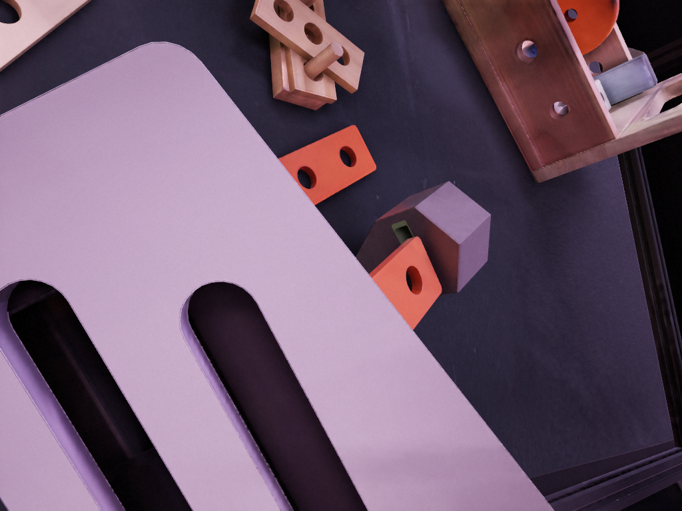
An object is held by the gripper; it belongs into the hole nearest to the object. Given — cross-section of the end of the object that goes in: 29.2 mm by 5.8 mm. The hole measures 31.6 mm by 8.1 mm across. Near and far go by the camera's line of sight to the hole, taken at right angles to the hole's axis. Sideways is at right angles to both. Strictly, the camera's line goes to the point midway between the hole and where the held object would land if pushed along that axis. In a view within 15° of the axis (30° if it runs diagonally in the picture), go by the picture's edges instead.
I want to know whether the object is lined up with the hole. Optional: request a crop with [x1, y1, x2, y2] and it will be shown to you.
[340, 180, 500, 340]
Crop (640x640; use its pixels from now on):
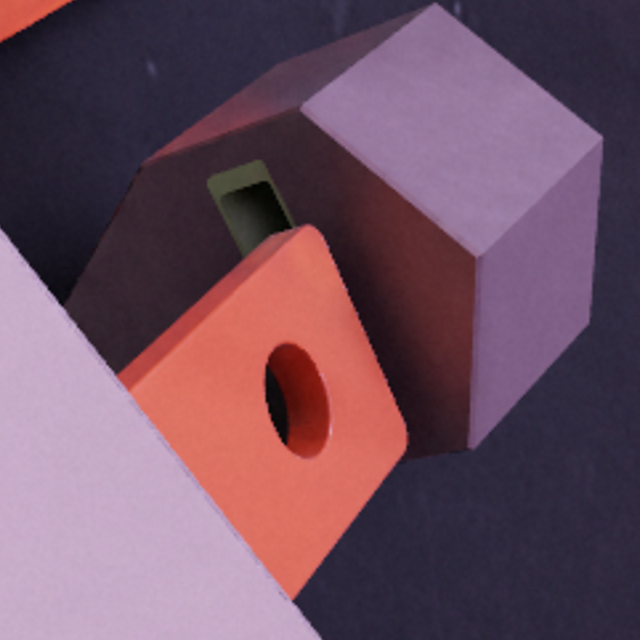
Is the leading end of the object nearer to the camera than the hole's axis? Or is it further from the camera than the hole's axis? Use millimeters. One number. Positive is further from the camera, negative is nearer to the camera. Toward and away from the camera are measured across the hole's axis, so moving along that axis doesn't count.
-6.6
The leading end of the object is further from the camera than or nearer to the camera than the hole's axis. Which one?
nearer
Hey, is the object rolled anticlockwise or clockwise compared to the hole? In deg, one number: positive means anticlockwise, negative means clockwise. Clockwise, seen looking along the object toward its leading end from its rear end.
-2.7
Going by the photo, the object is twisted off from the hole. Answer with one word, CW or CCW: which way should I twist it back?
CCW
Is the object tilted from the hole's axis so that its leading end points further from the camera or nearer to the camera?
further
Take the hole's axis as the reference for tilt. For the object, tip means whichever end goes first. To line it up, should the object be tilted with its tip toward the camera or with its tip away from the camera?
Tilt it 8.2° with its tip toward the camera.
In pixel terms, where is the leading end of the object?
x=344, y=335
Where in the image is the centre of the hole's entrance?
x=301, y=305
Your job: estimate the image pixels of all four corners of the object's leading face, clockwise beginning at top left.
x=274, y=232, x=317, y=219, x=413, y=437, x=370, y=446
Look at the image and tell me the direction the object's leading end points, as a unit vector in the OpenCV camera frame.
[0.51, -0.40, 0.76]
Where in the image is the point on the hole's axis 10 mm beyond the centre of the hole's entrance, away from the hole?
x=257, y=344
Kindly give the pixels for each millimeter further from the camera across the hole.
6.2
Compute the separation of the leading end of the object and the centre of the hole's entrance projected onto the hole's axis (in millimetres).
5.3
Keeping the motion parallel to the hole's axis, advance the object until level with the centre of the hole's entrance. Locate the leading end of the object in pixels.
x=366, y=313
